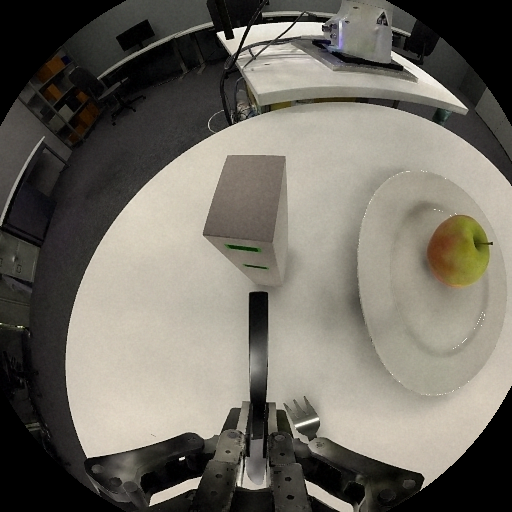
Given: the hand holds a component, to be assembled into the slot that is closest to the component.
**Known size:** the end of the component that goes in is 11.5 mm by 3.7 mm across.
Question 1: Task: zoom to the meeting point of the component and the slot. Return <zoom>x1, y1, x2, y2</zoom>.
<zoom>200, 240, 330, 370</zoom>
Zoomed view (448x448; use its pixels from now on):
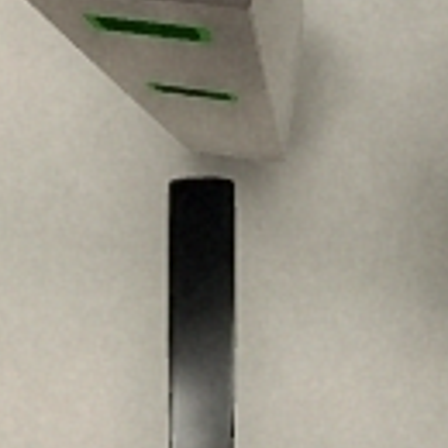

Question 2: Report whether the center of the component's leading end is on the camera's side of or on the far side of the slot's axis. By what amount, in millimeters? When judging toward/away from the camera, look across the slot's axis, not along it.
Hard to tell from this view: probably between 5.0 mm to the camera's side and 7.0 mm to the far side. A closer look or another angle would help.

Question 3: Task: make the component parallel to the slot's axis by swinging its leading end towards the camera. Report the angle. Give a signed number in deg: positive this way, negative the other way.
-11

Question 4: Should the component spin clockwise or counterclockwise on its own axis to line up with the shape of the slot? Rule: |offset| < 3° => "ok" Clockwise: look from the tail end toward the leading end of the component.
Counterclockwise

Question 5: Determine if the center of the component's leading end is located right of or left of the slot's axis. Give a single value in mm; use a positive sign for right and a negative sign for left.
4.0

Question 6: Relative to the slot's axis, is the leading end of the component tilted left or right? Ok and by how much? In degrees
10° left

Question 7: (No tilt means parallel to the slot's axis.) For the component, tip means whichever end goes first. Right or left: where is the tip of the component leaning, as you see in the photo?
left

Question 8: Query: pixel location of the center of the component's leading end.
(201, 177)

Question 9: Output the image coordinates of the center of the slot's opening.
(192, 92)

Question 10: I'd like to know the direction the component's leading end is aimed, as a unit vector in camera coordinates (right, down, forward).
[0.01, -1.00, 0.06]

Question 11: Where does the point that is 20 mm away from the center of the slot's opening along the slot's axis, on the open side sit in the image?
(170, 211)

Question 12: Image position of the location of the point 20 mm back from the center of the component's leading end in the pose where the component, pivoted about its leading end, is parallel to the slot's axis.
(180, 296)

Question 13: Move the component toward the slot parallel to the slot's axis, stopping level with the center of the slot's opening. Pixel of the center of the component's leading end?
(215, 99)
